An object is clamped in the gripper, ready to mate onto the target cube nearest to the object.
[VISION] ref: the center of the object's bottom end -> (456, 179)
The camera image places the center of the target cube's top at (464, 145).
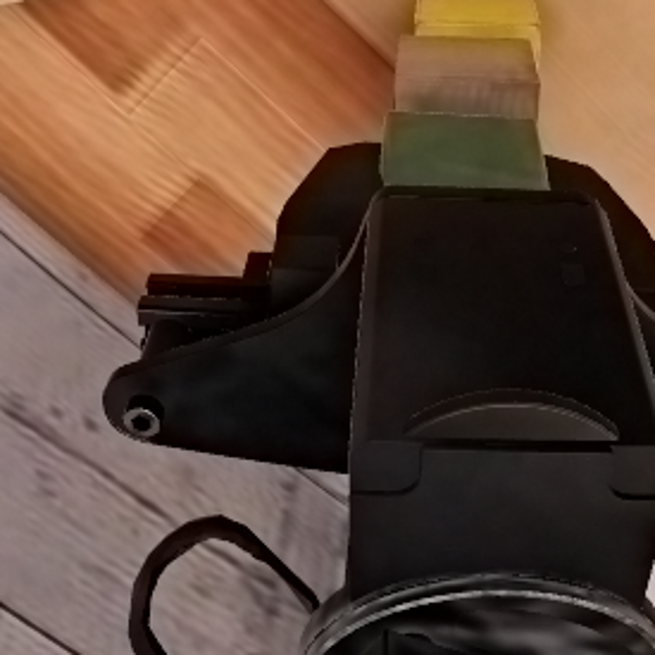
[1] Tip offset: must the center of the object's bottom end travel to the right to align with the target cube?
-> yes

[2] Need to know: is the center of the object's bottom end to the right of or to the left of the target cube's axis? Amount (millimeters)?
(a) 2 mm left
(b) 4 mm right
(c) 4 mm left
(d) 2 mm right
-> a

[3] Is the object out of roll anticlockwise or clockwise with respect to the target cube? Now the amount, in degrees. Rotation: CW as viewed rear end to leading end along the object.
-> 1 degree clockwise

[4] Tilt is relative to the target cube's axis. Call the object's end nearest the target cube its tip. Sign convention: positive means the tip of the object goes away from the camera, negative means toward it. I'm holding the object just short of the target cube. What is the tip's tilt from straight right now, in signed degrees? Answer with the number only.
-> -5

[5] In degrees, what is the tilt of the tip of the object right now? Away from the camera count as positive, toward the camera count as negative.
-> -5°

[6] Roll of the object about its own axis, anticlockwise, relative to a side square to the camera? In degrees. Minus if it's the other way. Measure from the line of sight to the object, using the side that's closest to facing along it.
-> -6
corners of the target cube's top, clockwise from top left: (393, 77), (541, 82), (531, 210), (391, 206)
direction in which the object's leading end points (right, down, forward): [-0.06, -0.53, 0.85]
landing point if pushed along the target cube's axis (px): (455, 146)
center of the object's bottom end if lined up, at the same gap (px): (465, 179)
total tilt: 5 degrees
